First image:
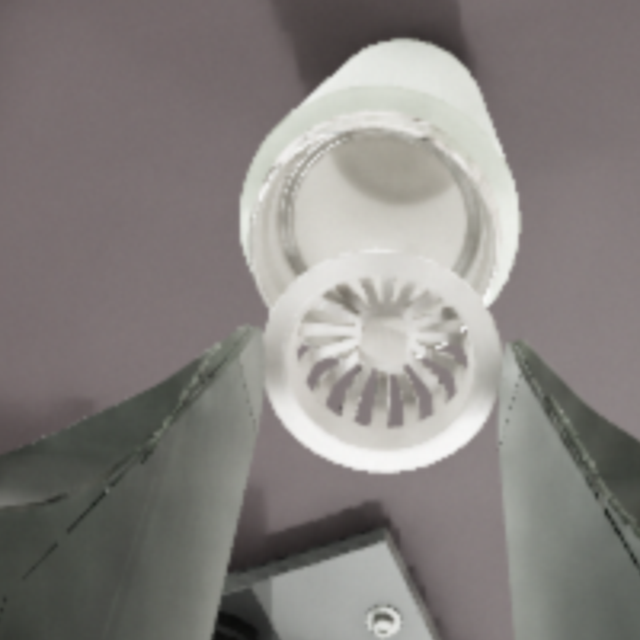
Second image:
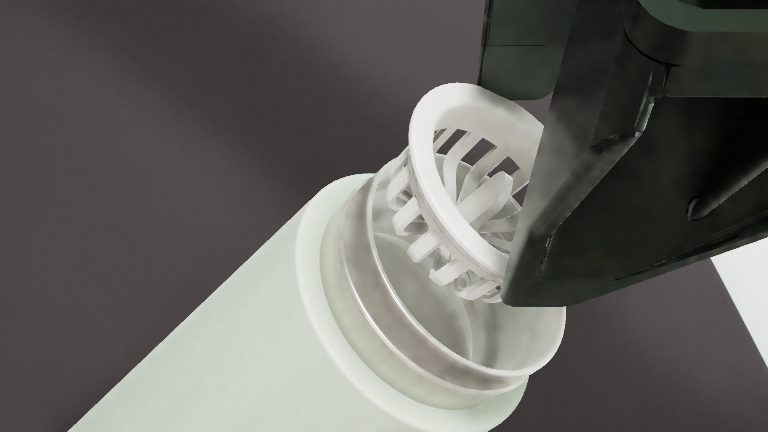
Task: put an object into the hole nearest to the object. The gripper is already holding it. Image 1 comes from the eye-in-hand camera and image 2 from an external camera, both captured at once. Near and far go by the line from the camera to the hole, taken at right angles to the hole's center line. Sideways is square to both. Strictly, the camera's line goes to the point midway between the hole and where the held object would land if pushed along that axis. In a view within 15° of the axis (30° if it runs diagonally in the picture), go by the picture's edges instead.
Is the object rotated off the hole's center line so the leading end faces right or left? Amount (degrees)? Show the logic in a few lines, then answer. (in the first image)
Leading end at (385, 330)
10 mm back along its center line: (382, 350)
If it were straight, that would be at (382, 350)
The difference has a component of 0.0 px right
At about 5.49 px/mm, that's 0.0 / 5.49 = 0.0 mm
Its back end leans asin(0.0 / 10) = 0° that way
Answer: 0°
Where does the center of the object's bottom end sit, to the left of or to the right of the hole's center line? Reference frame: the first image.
Right
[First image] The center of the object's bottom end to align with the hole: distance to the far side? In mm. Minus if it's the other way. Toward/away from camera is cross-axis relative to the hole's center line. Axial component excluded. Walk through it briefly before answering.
The first image: leading end at (385, 330), hole at (372, 250)
The second image: leading end at (450, 230), hole at (471, 258)
Let g be the gap along the axis, d the offset away from the first image's camera, and s the offset to the right in the first image
s ≈ 5.5 mm
In the first image it looks 14.4 mm out along the axis: 0.3 g + 0.95 d - 0.05 s = 14.4
In the second image it looks 0.1 mm out along the axis: 0.79 g - 0.38 d - 0.48 s = 0.1
Solving: g = 9.5 mm, d = 12.5 mm
Answer: -12.5
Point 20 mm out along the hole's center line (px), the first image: (364, 283)
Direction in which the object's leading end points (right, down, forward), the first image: [0.08, -0.35, 0.93]
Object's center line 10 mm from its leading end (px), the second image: (484, 202)
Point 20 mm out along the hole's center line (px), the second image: (539, 207)
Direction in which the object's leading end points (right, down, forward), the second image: [-0.58, 0.50, 0.64]
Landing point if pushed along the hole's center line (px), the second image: (419, 254)
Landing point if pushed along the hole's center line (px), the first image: (388, 312)
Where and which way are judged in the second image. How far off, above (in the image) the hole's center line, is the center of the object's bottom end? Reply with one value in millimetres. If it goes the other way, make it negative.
6.7
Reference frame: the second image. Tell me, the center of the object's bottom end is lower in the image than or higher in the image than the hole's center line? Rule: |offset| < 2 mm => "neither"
Higher
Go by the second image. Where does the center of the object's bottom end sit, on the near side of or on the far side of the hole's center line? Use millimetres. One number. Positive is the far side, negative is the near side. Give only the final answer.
-11.8
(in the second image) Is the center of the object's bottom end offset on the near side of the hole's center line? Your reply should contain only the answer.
Yes
